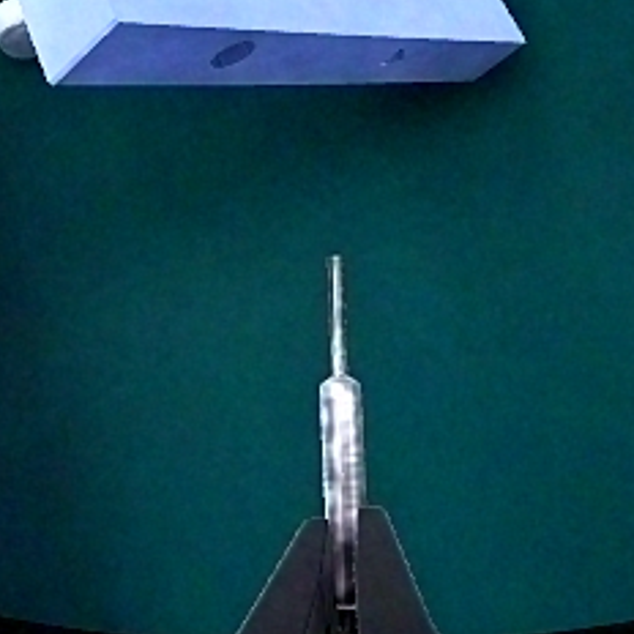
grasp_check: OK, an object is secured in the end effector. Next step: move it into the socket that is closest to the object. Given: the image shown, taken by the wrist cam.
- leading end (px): x=334, y=254
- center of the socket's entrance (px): x=233, y=54
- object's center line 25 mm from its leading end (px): x=342, y=425
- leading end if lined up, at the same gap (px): x=333, y=254
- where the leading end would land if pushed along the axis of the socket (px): x=234, y=54

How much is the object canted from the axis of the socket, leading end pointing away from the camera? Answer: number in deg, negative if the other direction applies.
+2

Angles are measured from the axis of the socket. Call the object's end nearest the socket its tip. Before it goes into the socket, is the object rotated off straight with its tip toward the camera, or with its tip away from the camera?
It's rotated with its tip away from the camera.

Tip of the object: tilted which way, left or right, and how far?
25° to the right

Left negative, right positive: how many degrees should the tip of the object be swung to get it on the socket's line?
-25°

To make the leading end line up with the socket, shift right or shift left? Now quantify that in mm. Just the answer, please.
0 mm

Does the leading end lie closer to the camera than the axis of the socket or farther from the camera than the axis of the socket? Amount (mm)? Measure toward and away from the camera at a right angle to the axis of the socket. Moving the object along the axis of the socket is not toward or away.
0 mm
